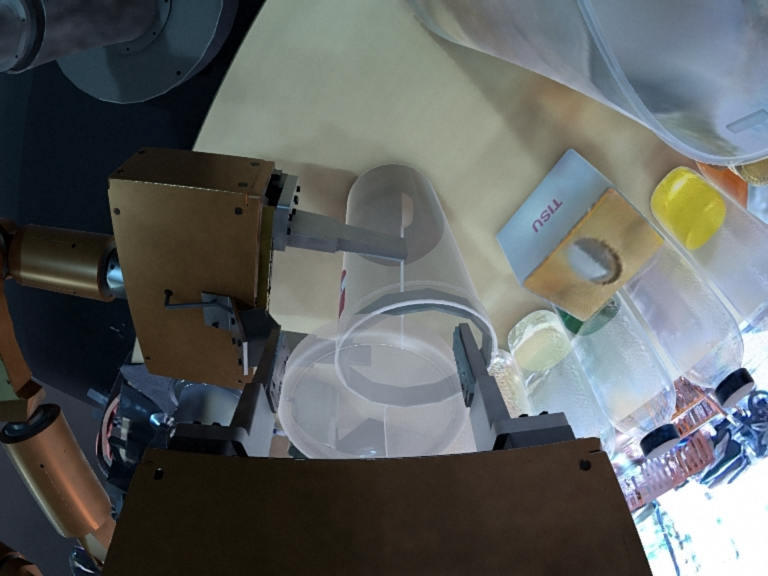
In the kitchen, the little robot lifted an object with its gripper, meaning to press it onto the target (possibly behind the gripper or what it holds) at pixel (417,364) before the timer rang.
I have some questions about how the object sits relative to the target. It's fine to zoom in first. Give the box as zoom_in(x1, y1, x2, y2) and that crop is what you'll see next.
zoom_in(80, 126, 530, 576)
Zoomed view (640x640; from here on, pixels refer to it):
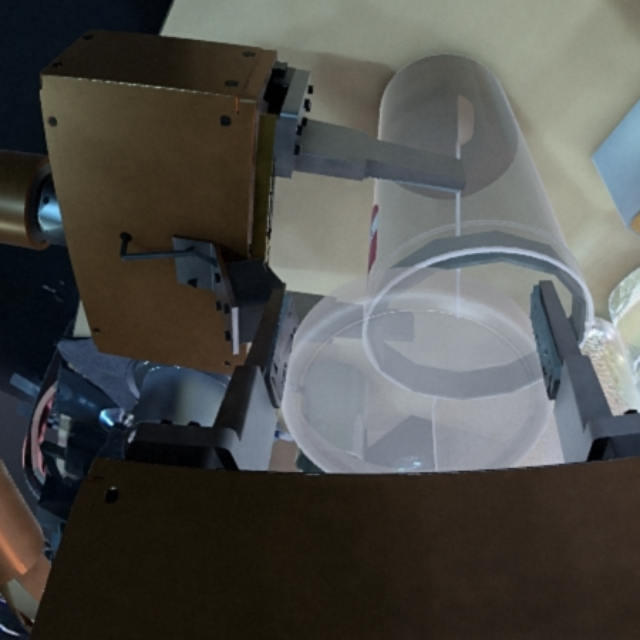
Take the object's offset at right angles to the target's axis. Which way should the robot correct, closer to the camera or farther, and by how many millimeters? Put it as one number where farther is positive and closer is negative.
+4 mm
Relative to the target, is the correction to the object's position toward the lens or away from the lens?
Away from the lens
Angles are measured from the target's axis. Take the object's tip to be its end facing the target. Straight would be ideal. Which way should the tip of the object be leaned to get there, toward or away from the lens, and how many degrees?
Toward the lens, 17°
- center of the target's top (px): (479, 339)
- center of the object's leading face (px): (416, 382)
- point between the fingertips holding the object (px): (412, 305)
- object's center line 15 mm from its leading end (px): (417, 408)
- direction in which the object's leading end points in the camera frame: [-0.03, -0.39, 0.92]
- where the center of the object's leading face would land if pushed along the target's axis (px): (414, 339)
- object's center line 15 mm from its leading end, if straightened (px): (418, 416)
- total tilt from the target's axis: 17 deg
